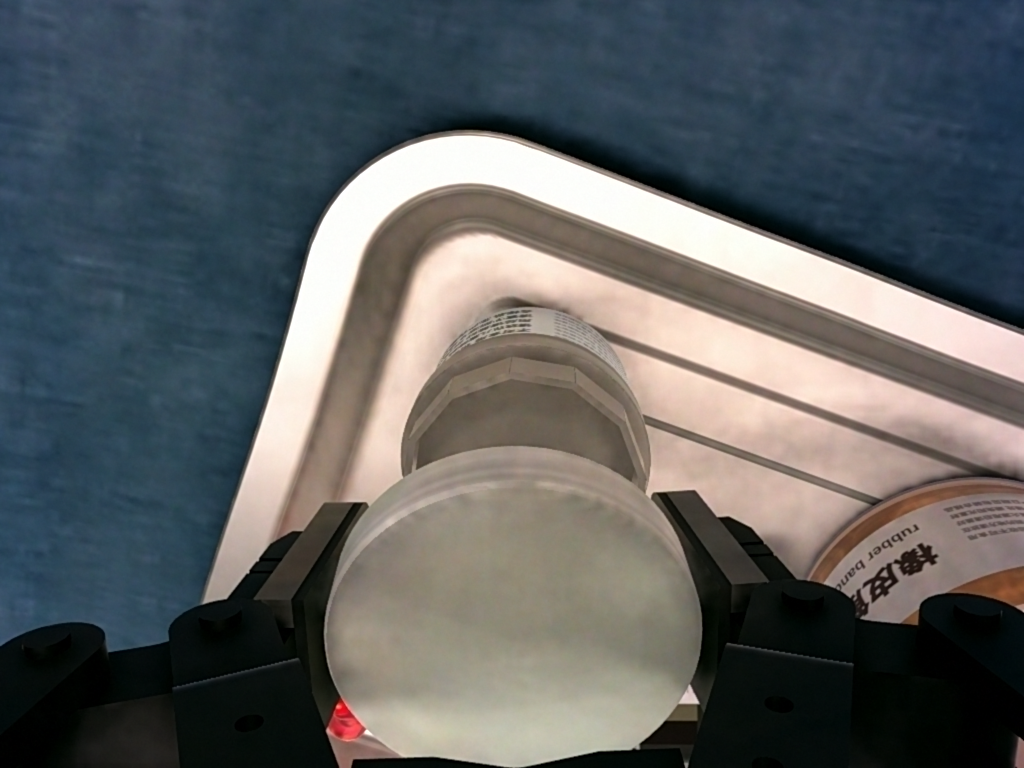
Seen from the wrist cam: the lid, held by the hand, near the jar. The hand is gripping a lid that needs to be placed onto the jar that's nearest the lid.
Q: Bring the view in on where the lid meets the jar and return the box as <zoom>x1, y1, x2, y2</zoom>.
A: <zoom>210, 200, 770, 760</zoom>
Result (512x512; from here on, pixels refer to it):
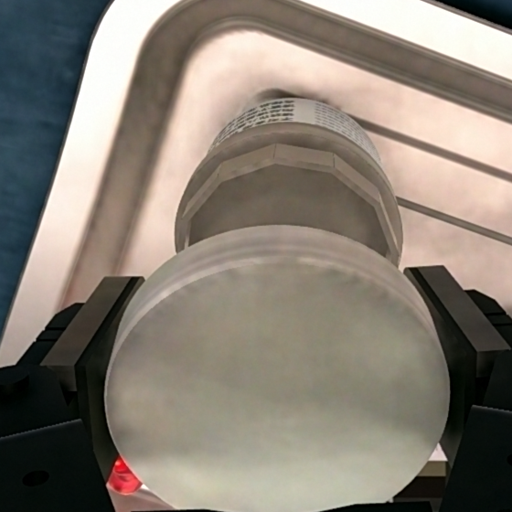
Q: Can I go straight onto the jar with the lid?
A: No. Swing the lid's back end 5° to the left and 5° nearer to the camera, pivoting on its leading end. Then slide it straight on.
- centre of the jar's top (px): [285, 263]
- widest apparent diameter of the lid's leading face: 322 px
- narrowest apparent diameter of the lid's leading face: 261 px
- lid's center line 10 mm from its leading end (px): [277, 407]
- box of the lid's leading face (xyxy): [115, 223, 437, 486]
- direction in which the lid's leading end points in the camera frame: [-0.02, -0.41, 0.91]
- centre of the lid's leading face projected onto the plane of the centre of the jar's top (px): [286, 263]
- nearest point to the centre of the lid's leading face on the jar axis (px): [275, 365]
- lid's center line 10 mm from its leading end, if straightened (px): [273, 402]
